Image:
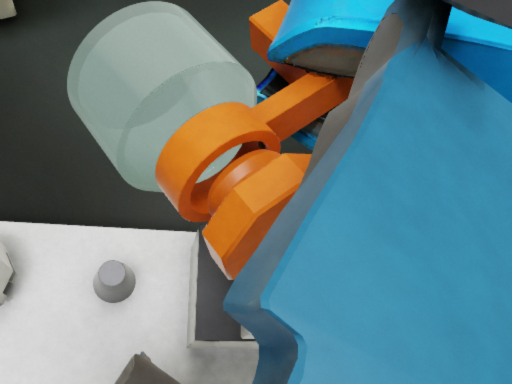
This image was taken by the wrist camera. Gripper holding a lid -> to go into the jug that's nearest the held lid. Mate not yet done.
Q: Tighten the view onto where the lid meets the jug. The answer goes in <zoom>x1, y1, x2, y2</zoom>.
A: <zoom>170, 90, 320, 240</zoom>
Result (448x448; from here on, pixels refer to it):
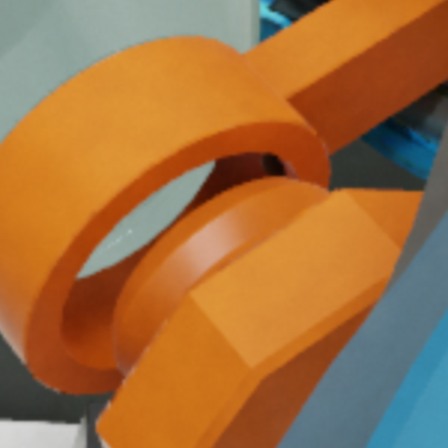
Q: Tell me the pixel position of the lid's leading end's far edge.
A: [251, 313]
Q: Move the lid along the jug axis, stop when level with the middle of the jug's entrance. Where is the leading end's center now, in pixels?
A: [212, 267]
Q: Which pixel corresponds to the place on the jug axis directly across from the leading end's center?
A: [187, 268]
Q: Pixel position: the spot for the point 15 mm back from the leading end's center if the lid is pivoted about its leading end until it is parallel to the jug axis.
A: [297, 366]
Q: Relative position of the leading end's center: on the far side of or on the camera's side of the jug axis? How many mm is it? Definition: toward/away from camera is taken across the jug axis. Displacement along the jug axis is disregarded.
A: Far side, 4.7 mm
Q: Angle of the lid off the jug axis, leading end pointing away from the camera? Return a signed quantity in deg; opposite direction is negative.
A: 0
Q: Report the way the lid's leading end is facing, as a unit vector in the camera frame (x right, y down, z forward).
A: [-0.59, -0.69, 0.43]
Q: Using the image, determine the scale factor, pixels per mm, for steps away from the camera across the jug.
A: 4.4
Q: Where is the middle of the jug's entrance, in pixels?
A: [184, 264]
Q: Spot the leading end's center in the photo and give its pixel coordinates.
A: [215, 271]
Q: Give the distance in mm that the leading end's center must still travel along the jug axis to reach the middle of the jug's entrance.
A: 0.6 mm
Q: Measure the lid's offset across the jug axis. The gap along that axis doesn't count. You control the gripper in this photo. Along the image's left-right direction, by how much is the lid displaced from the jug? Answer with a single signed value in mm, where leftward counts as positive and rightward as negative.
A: -2.1 mm
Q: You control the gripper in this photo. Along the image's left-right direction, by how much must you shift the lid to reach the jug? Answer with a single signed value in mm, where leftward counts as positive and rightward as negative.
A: +2.1 mm
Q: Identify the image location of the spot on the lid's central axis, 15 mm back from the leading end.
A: [297, 366]
